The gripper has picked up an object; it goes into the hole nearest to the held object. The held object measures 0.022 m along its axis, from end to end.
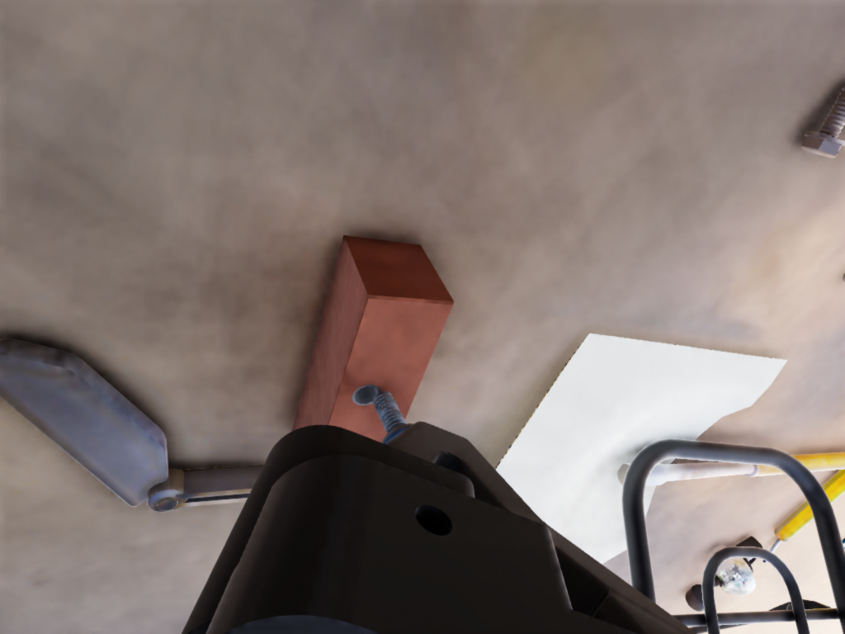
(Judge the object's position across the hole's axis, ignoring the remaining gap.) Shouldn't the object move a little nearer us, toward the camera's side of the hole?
Yes
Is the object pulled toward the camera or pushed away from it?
pushed
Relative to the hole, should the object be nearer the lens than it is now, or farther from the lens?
Nearer
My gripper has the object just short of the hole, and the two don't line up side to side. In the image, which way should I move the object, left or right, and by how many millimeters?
Left, 4 mm
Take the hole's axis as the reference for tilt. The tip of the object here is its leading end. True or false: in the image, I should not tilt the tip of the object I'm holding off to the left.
True
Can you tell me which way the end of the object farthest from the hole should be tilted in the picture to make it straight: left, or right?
Left
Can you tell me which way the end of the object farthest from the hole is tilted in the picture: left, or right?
Right
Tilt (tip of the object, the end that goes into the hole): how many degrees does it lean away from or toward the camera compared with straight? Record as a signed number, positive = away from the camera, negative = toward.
6°
